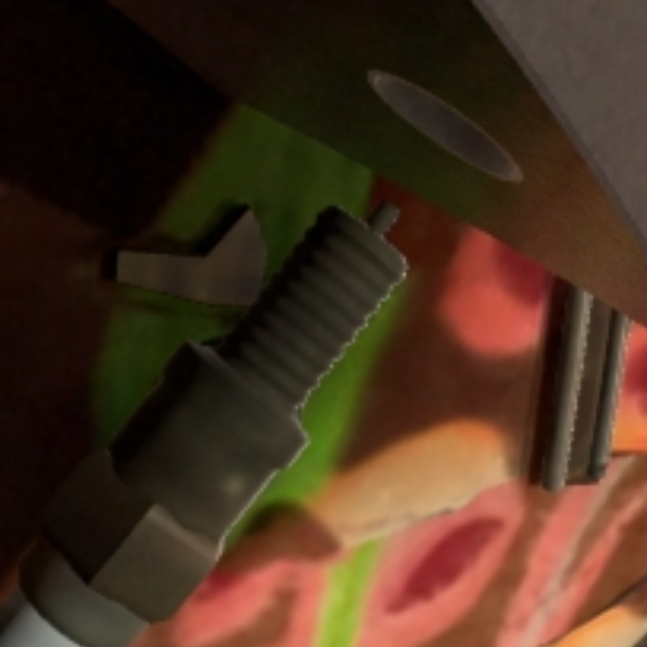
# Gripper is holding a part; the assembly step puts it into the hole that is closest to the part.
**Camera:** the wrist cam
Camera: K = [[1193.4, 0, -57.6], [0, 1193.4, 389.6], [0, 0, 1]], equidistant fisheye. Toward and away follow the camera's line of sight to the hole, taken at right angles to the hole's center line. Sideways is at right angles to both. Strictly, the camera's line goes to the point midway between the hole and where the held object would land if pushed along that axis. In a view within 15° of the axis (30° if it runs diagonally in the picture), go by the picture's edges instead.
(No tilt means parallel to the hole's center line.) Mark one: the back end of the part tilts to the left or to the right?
left
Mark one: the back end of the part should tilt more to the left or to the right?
right
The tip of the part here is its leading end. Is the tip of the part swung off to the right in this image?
Yes.
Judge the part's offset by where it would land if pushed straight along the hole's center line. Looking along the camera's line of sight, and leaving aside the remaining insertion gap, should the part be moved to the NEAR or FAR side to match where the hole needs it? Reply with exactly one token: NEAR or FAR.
FAR
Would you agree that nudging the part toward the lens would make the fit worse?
Yes
